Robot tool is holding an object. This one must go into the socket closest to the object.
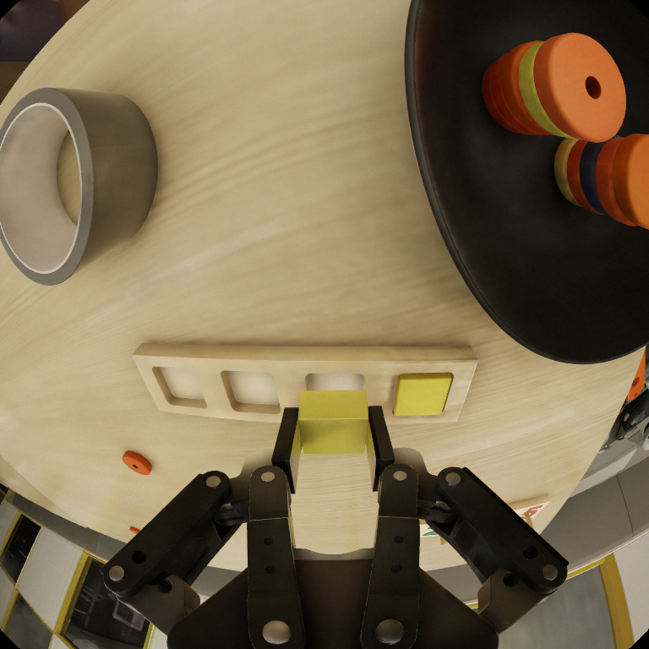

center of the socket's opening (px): (335, 396)
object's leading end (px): (333, 409)
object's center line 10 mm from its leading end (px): (333, 425)
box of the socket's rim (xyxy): [304, 373, 365, 416]
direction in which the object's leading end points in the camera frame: [0.01, -0.59, 0.81]
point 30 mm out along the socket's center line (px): (332, 437)
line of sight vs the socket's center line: 46.0 degrees
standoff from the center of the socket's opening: 23 mm
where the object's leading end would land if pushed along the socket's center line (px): (335, 378)
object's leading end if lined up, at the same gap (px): (333, 427)
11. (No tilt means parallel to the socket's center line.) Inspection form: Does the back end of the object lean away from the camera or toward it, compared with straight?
The back end leans 3.2° away from the camera.
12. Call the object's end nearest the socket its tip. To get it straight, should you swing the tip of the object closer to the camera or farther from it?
farther
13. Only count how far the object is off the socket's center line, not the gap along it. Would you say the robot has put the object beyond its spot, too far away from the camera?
No
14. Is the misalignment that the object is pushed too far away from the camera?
No
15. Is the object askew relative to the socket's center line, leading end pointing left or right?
left
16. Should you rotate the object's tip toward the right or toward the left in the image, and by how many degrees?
Toward the right, 3.3°
